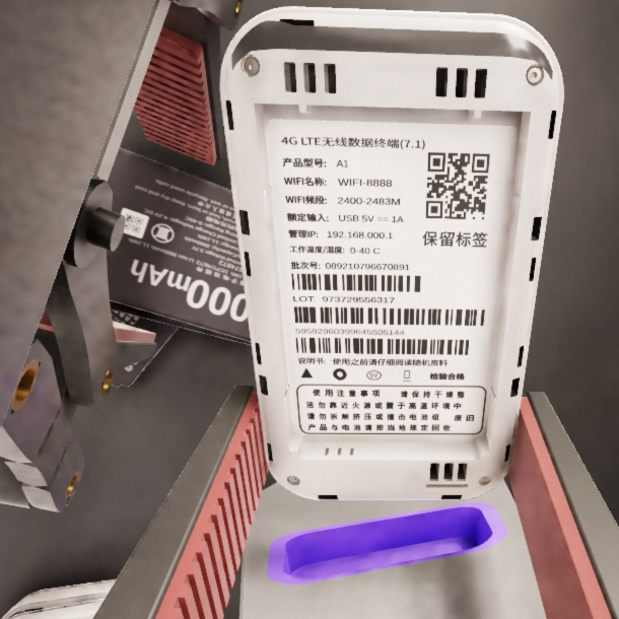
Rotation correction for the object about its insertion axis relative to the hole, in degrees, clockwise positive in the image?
-11
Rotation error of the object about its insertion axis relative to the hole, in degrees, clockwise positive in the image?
+11
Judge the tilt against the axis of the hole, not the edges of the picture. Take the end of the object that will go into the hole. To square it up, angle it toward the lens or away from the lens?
Away from the lens
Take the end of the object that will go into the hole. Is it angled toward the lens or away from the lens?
Toward the lens
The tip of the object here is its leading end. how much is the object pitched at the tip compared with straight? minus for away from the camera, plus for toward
+8°
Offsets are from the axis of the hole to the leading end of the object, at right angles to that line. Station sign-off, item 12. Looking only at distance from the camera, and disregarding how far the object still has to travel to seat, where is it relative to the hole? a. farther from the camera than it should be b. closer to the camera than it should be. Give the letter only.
b
